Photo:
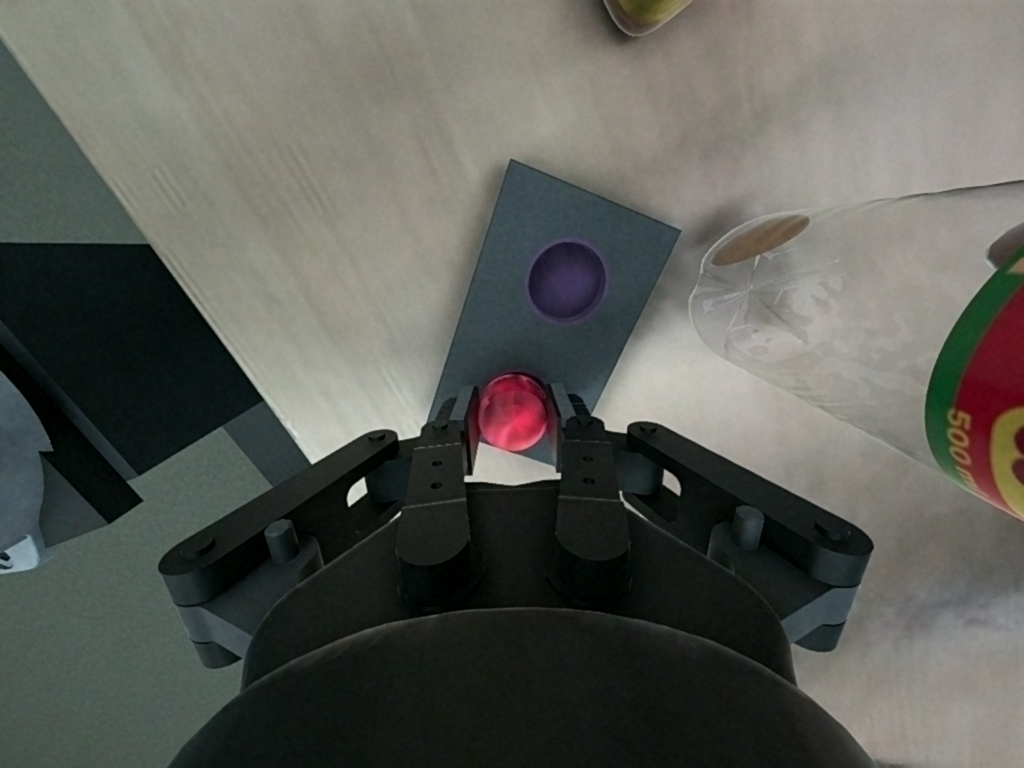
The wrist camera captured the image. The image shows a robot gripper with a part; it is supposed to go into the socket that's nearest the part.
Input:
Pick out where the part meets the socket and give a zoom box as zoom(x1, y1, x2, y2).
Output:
zoom(440, 330, 570, 460)
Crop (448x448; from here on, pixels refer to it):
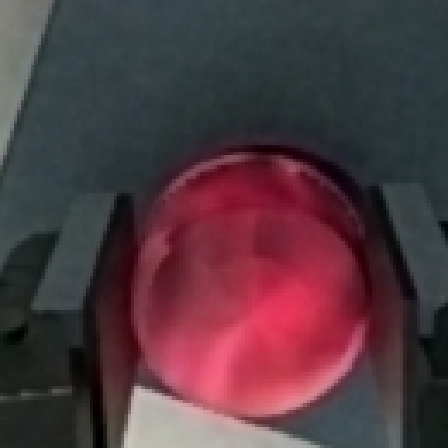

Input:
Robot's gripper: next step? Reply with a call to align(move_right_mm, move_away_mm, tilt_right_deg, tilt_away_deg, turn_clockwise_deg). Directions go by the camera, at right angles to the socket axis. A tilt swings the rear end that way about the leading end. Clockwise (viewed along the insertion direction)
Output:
align(2.0, 3.1, 0, 0, 0)
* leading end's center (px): (251, 260)
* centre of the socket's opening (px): (266, 257)
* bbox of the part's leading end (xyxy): [139, 153, 364, 361]
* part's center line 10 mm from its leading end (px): (251, 292)
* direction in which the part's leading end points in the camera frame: [0.01, -0.35, 0.94]
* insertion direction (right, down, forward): [0.01, -0.35, 0.94]
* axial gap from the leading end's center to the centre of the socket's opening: 0.008 m
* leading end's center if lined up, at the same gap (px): (267, 281)
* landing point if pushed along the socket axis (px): (252, 237)
